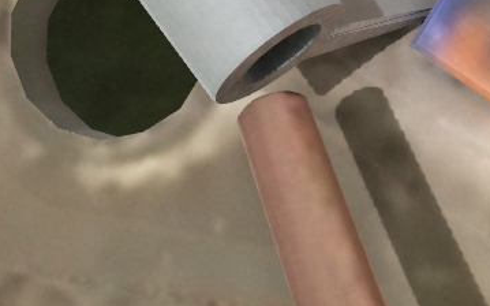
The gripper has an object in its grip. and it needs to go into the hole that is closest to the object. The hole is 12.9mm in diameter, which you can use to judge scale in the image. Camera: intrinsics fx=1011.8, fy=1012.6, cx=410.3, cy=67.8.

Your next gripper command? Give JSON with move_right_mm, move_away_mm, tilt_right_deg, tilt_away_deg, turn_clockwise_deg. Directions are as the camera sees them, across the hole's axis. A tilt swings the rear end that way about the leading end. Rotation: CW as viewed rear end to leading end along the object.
{"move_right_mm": 5.3, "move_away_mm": -1.8, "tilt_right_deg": 16, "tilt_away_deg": 14, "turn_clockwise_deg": 0}

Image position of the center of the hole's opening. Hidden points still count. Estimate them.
[282, 54]

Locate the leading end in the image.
[270, 105]

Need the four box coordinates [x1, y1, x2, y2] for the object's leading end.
[234, 86, 305, 123]

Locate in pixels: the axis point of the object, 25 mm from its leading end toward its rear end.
[331, 279]

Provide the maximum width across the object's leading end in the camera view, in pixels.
74 px

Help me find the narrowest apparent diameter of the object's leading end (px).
30 px

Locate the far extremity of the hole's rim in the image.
[287, 63]

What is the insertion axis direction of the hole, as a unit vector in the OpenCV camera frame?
[-0.61, -0.78, 0.14]

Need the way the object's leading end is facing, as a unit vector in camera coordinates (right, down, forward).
[-0.36, -0.85, 0.40]

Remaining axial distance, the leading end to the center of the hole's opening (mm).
4 mm

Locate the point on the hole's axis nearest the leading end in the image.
[300, 79]

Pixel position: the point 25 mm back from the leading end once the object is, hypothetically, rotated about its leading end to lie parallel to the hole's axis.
[383, 256]

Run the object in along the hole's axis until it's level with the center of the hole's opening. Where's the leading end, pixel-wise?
[251, 80]
